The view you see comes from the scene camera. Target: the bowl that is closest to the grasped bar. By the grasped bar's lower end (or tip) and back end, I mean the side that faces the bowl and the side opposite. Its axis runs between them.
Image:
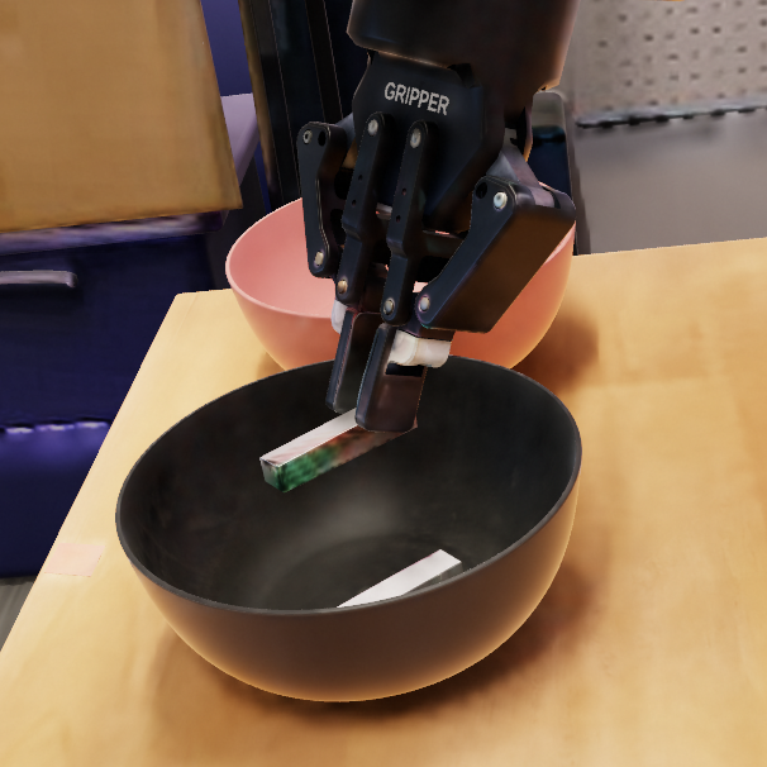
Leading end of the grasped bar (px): x=342, y=454
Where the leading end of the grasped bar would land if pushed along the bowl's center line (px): x=347, y=476
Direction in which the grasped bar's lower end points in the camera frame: [0.15, 0.88, 0.44]
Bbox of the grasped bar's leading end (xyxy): [265, 416, 418, 494]
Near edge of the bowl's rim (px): x=374, y=602
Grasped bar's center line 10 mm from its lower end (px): x=338, y=429
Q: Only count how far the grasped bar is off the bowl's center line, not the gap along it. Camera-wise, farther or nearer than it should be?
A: Nearer
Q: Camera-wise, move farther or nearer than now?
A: Farther
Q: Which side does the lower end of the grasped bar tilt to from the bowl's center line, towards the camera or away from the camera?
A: Towards
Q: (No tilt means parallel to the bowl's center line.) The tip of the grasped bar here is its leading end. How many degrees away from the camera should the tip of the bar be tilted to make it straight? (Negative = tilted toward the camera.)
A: 2°
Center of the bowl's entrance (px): x=347, y=465
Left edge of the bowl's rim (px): x=119, y=510
